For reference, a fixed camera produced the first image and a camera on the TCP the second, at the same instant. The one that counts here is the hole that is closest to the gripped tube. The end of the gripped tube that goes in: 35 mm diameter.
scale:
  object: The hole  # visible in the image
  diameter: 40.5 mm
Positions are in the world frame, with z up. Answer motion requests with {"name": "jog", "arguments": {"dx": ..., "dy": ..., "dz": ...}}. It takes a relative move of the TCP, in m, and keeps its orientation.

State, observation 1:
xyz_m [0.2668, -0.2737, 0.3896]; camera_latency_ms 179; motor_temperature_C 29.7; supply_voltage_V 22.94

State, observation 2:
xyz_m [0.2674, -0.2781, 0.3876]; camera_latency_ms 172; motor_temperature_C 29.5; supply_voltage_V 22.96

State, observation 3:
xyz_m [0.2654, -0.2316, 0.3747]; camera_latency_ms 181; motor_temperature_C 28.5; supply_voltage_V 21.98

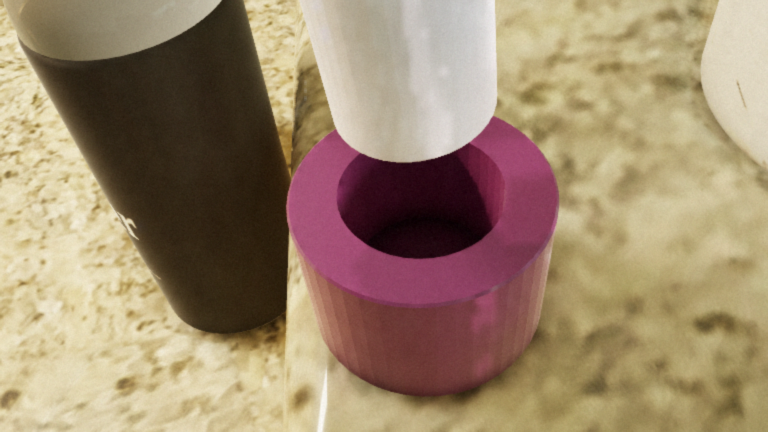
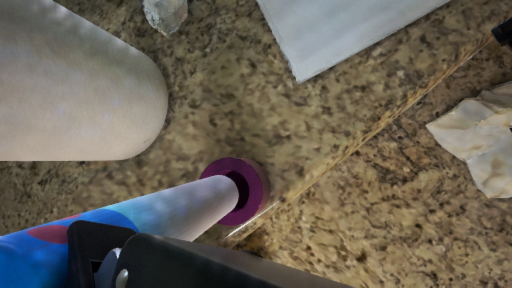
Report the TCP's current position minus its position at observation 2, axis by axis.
[-0.0020, 0.0465, -0.0129]
